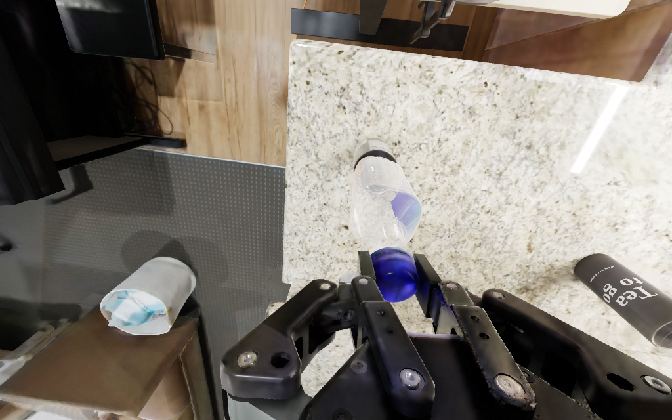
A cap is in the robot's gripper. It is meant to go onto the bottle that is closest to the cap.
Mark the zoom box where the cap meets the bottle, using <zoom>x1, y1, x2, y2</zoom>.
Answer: <zoom>310, 160, 460, 310</zoom>
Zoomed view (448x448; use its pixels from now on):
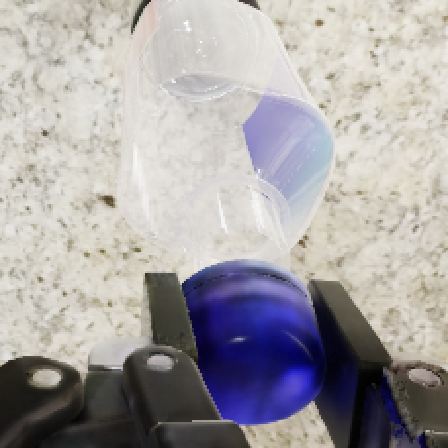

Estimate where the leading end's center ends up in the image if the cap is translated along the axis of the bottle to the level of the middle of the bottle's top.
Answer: [223, 227]

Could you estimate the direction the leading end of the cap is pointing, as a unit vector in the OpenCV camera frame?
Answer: [0.04, -0.57, 0.82]

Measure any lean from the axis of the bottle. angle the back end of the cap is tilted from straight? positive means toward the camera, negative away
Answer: -9.1°

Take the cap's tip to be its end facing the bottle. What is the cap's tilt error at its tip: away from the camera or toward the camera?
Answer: The tip is off by 9.1° toward the camera.

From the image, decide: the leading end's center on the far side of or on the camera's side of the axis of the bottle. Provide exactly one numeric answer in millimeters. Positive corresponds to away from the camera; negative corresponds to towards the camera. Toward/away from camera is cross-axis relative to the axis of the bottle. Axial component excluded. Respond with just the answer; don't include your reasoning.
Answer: -12

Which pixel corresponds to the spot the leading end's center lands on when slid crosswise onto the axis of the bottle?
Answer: [260, 353]

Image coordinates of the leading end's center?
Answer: [239, 310]

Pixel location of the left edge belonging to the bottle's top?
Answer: [193, 273]

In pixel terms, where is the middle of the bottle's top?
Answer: [241, 265]

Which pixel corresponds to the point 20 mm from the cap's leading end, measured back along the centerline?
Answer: [252, 387]

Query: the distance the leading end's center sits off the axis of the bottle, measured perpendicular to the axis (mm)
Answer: 13 mm
